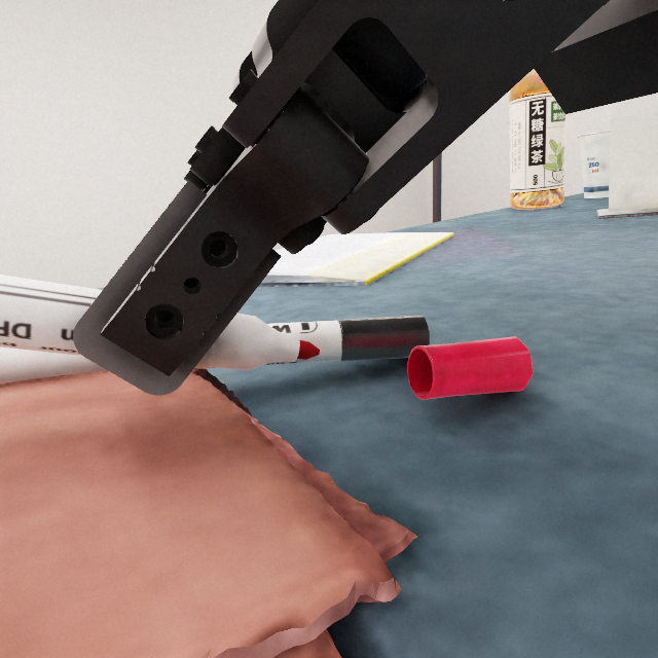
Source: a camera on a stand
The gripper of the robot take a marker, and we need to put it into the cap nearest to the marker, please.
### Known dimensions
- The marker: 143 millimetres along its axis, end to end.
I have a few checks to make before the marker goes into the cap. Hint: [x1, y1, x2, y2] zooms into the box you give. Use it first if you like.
[140, 190, 520, 570]
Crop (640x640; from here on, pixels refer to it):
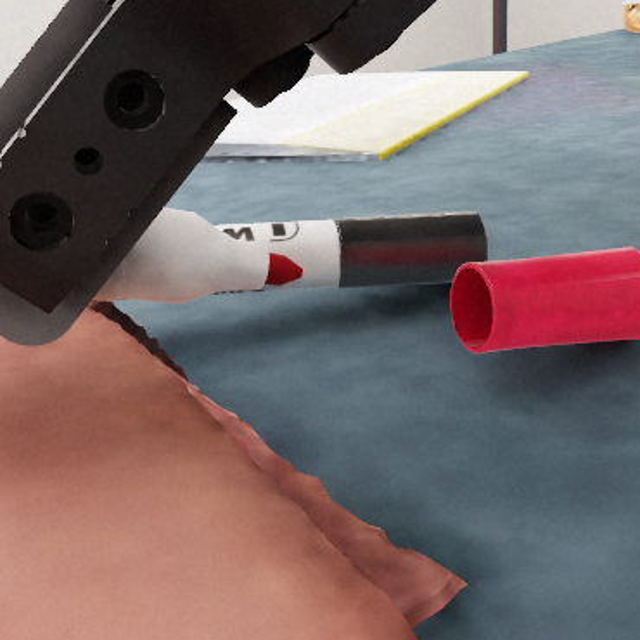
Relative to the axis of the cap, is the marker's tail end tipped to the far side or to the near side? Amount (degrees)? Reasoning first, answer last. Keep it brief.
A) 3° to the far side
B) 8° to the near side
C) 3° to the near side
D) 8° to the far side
If it were straight, the marker would be seen about 73° from end-on
It's seen about 70° from end-on
Its tail end leans 73 - 70 = 3° to the near side, so its leading end points to the far side
=> C
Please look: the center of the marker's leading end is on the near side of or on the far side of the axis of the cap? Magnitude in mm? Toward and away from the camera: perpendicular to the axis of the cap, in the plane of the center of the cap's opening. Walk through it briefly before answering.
Leading end at (300, 272), cap at (471, 307)
Gap along the axis ≈ 29.3 mm
Pushed straight in, it lands at (476, 260)
Its miss has a component of 9.5 px to the near side
Scale that way ≈ 3.14 px/mm
Offset = 9.5 / 3.14 = 3.0 mm
=> near side, 3.0 mm
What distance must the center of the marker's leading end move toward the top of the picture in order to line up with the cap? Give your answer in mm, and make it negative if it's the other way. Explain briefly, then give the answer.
Leading end at (300, 272), cap at (471, 307)
Gap along the axis ≈ 29.3 mm
Pushed straight in, it lands at (476, 260)
Its miss has a component of 47.3 px toward the top of the picture
Scale that way ≈ 6.27 px/mm
Offset = 47.3 / 6.27 = 7.5 mm
=> -7.5
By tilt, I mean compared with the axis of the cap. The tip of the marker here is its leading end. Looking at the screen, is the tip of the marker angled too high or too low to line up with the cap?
Too low
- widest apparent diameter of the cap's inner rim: 81 px
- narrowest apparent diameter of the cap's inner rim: 40 px
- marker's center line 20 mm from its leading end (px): (165, 255)
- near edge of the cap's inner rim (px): (492, 307)
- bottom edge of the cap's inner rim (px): (475, 348)
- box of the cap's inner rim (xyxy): [451, 267, 492, 348]
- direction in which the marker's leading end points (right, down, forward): [0.92, 0.14, 0.35]
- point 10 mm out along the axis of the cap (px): (415, 313)
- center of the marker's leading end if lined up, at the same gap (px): (298, 324)
